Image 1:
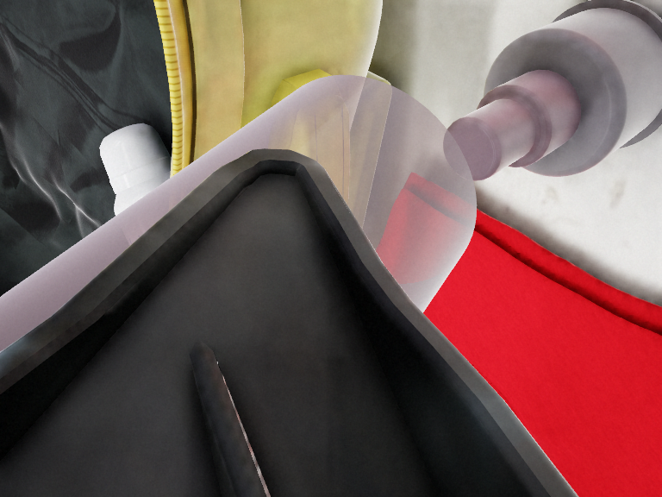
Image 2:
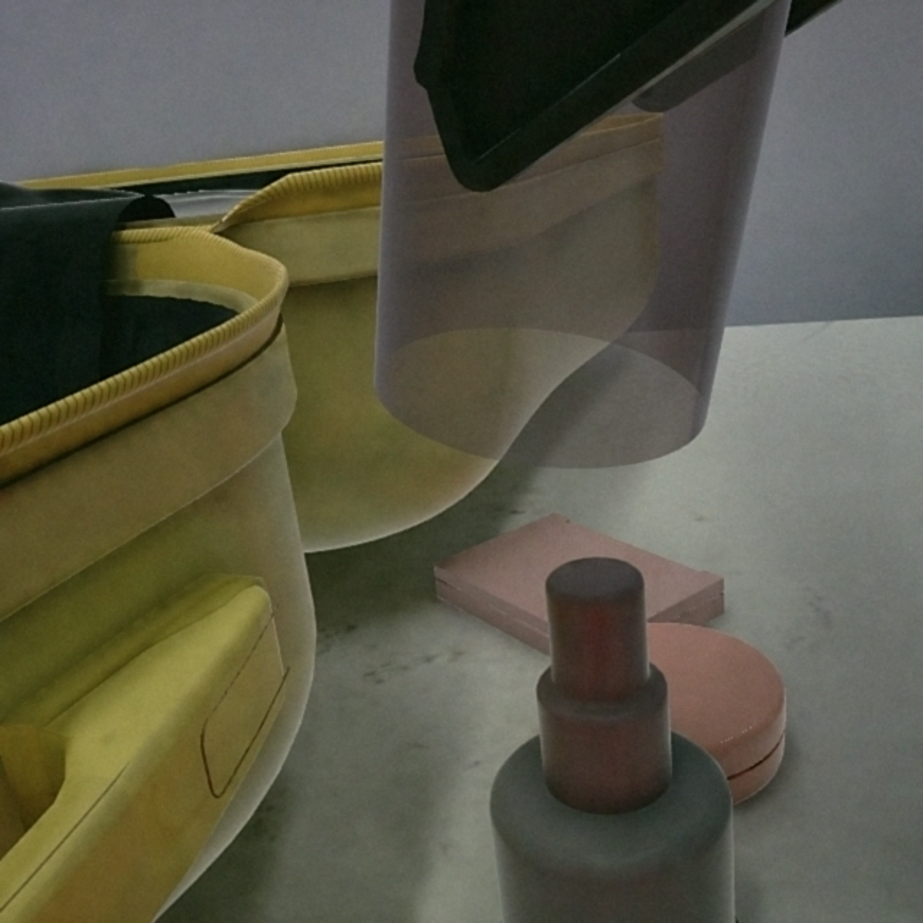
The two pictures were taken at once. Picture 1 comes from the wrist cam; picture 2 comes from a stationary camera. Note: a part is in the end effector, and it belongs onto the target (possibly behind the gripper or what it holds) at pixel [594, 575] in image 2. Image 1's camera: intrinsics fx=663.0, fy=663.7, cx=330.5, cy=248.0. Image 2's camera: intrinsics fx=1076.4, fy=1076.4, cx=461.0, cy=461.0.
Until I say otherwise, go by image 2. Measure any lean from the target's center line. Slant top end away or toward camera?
away
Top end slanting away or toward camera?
toward
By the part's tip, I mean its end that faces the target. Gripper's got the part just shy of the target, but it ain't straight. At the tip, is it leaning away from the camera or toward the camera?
Away
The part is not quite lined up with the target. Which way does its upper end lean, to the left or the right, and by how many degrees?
To the right, 11°
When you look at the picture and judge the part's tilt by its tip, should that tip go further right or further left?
The tip should go further right.
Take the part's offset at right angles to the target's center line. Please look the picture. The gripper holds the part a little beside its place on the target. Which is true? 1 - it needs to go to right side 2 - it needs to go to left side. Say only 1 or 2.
1
